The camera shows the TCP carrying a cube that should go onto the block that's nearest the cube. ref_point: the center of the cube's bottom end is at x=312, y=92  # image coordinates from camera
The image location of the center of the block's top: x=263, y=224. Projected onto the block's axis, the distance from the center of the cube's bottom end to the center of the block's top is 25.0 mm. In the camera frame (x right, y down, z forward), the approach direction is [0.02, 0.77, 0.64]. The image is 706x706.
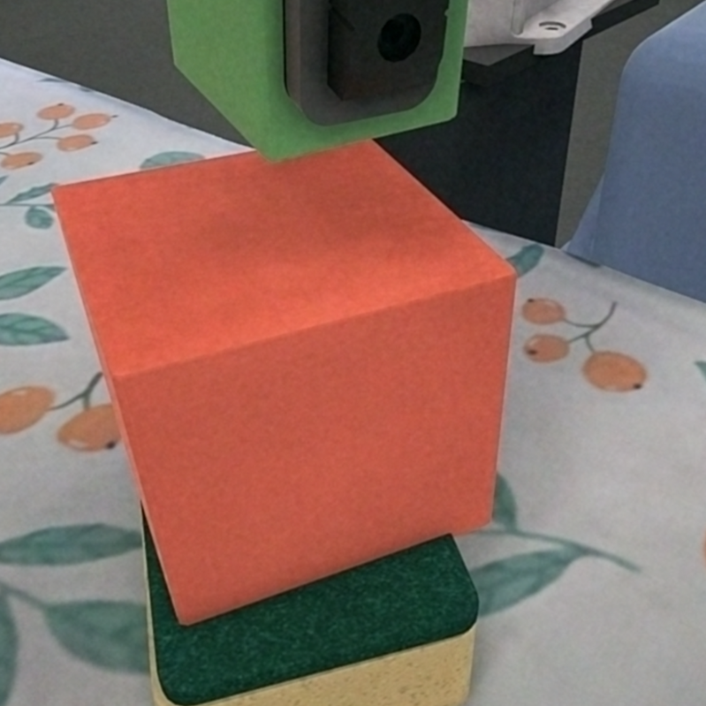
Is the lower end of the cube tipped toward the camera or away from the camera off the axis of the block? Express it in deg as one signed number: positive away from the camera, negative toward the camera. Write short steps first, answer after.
Lower end at x=312, y=92
10 mm back along its center line: x=310, y=35
If it were straight, that would be at x=308, y=33
The difference has a component of 2.4 px toward the camera
At about 1.97 px/mm, that's 2.4 / 1.97 = 1.2 mm
Its upper end leans asin(1.2 / 10) = 7° that way, so its lower end points away from the camera
Final answer: 7

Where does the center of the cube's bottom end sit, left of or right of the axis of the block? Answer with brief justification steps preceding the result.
Lower end at x=312, y=92, block at x=263, y=224
Gap along the axis ≈ 25.0 mm
Pushed straight on, it lands at x=320, y=220
Its miss has a component of 56.9 px right
Scale that way ≈ 5.23 px/mm
Offset = 56.9 / 5.23 = 10.9 mm
Final answer: Right

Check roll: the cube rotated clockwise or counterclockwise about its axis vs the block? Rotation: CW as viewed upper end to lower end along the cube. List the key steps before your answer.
Across its lower end, its midline runs from x=207, y=115 to x=408, y=71
Matched to the block, that would run from x=205, y=112 to x=410, y=74
So it's rolled about 3° counterclockwise
Final answer: Counterclockwise
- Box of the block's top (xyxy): [48, 124, 521, 381]
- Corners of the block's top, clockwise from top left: x=48, y=185, x=365, y=124, x=521, y=271, x=104, y=381
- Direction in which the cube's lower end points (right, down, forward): [-0.02, 0.69, 0.72]
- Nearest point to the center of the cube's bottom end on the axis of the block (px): x=249, y=96
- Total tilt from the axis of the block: 7 degrees
